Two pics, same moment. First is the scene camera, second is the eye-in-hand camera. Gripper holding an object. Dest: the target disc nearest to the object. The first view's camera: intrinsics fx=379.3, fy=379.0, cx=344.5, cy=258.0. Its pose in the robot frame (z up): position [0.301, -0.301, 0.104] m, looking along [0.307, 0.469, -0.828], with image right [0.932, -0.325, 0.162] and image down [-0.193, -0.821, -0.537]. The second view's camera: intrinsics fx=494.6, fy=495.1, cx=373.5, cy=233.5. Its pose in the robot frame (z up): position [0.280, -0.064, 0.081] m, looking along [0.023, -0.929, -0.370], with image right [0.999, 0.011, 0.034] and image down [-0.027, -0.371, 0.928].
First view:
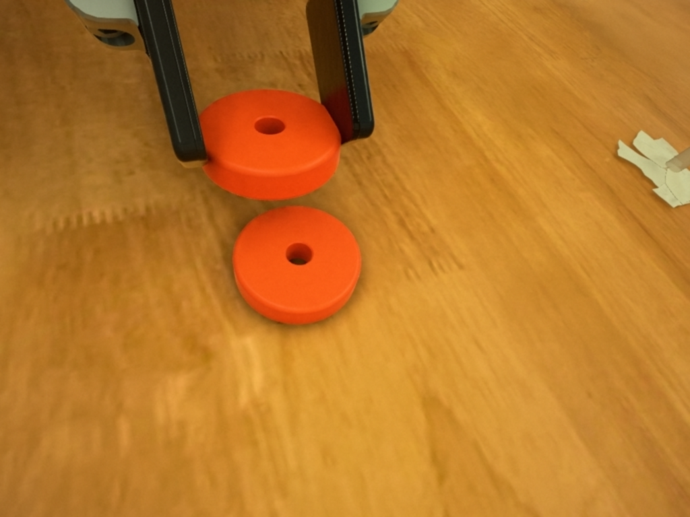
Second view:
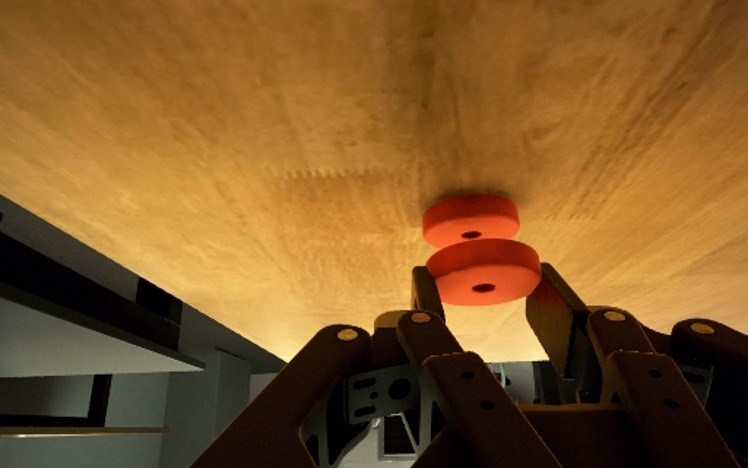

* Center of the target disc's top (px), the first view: (299,253)
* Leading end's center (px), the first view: (271,155)
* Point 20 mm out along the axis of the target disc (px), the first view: (304,208)
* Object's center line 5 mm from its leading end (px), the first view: (270,140)
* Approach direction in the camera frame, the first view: [-0.16, 0.54, 0.83]
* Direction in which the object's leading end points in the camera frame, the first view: [-0.10, 0.61, 0.78]
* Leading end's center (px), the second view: (480,262)
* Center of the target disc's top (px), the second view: (471,235)
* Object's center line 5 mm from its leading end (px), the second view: (482,275)
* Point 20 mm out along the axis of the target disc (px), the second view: (476,284)
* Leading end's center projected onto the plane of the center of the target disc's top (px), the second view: (474,213)
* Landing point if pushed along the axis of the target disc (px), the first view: (271,199)
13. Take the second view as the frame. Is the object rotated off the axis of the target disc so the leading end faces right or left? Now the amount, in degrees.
Right, 0.1°
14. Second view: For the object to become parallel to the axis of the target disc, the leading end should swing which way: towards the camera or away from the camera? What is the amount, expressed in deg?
Towards, 6.1°
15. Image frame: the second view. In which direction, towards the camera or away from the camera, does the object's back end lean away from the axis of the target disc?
Towards
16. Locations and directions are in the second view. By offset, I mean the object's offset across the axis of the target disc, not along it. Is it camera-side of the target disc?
Yes.
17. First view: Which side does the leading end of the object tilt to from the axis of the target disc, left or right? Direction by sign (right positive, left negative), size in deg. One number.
3.1
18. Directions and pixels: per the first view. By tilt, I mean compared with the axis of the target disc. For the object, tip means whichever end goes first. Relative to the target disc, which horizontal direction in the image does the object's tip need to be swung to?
Left
